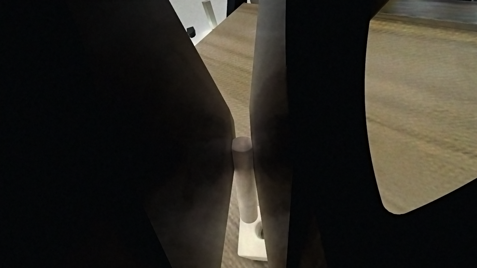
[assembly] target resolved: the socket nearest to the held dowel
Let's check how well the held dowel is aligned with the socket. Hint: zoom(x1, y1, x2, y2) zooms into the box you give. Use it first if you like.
zoom(170, 168, 270, 268)
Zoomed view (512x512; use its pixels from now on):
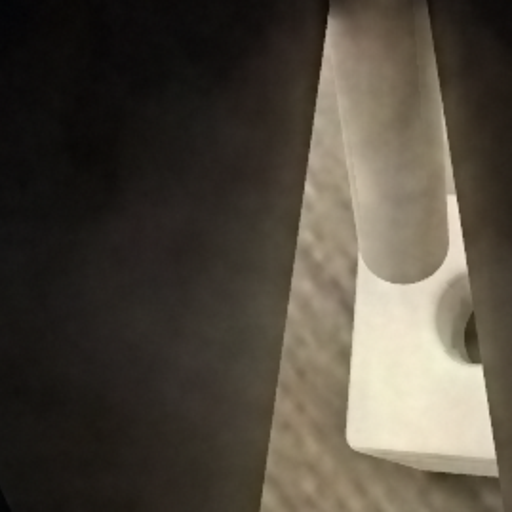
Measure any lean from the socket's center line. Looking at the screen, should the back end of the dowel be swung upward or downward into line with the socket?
downward
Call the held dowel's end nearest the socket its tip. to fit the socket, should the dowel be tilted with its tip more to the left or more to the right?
right
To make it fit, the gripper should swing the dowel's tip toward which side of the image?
Right
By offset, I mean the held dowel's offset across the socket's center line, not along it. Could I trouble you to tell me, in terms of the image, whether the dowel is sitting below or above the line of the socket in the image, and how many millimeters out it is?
Above, 2.0 mm
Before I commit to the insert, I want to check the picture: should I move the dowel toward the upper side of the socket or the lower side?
Move it toward the lower side in the picture.
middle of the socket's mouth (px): (474, 316)
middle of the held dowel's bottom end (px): (404, 244)
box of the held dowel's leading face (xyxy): [359, 204, 449, 286]
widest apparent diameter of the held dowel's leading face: 90 px
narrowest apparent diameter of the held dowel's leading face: 82 px
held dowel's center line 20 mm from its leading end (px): (391, 116)
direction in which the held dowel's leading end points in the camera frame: [0.08, 0.78, 0.61]
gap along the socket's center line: 26.8 mm
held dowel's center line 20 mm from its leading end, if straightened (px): (333, 187)
